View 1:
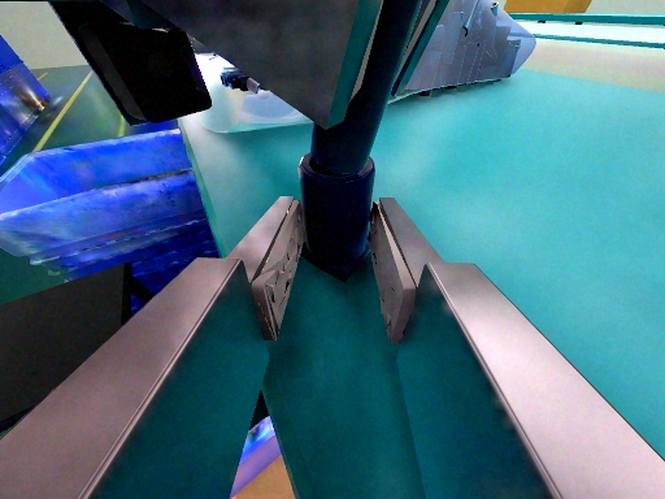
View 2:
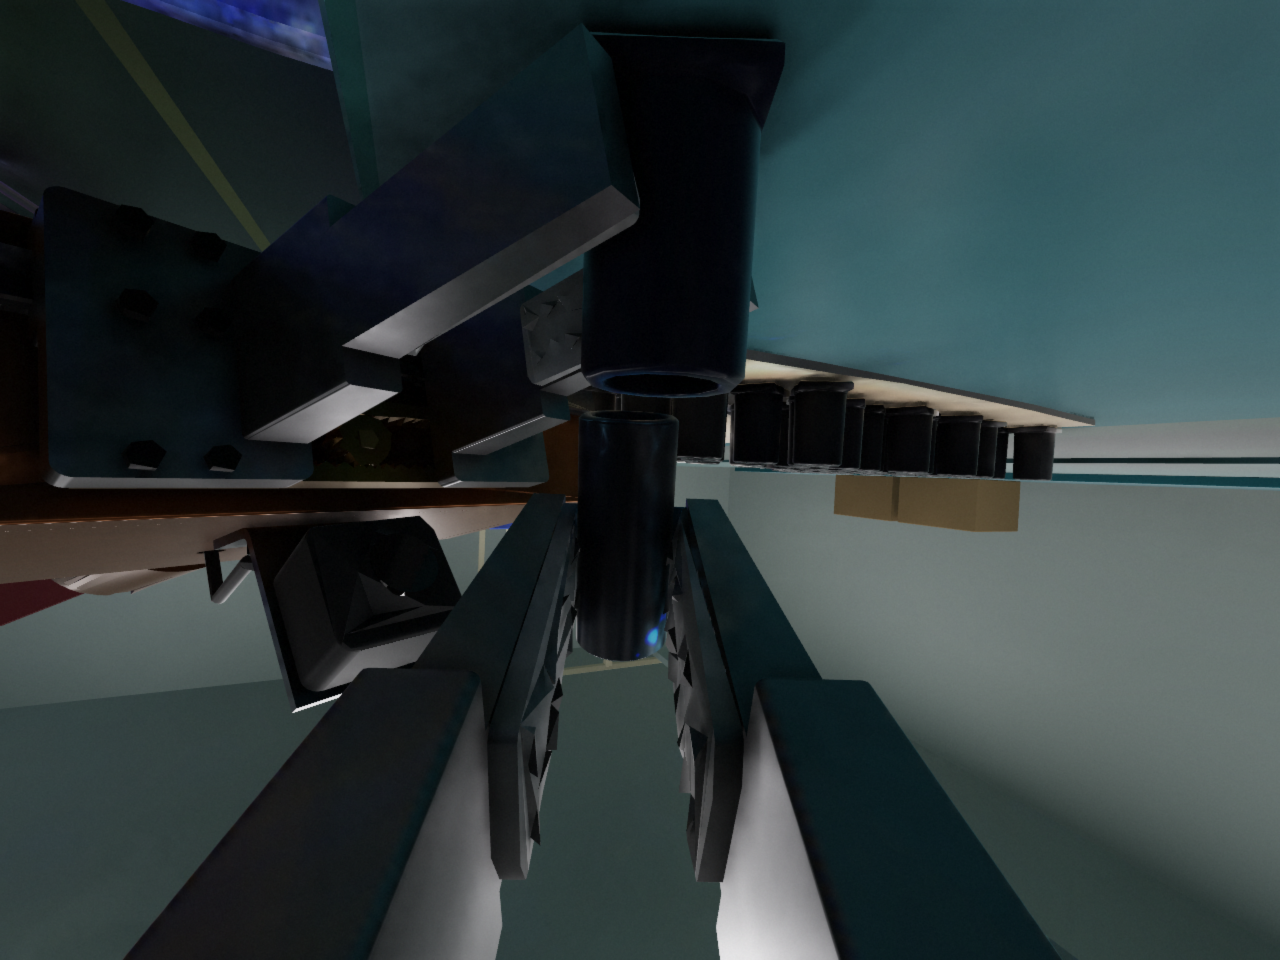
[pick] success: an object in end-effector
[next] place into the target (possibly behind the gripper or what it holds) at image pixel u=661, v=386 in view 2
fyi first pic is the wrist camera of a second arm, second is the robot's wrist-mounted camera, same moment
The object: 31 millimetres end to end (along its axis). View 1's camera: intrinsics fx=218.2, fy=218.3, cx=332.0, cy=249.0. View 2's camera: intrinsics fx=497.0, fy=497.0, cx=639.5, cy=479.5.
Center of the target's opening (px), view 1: (337, 161)
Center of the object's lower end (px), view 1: (338, 157)
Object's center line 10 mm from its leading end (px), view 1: (349, 107)
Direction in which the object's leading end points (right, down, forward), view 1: [-0.17, 0.56, 0.81]
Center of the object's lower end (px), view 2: (629, 415)
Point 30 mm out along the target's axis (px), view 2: (649, 636)
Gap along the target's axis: 3.3 mm
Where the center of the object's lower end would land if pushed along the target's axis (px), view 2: (630, 388)
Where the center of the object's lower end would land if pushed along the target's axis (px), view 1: (338, 171)
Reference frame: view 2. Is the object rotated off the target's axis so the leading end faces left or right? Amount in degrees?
0 degrees
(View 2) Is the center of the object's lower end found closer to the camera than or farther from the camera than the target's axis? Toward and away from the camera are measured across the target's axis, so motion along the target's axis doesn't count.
Farther
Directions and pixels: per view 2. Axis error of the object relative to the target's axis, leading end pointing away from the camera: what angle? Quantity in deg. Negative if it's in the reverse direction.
-12
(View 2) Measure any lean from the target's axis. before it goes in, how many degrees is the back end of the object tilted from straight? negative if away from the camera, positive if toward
-12°
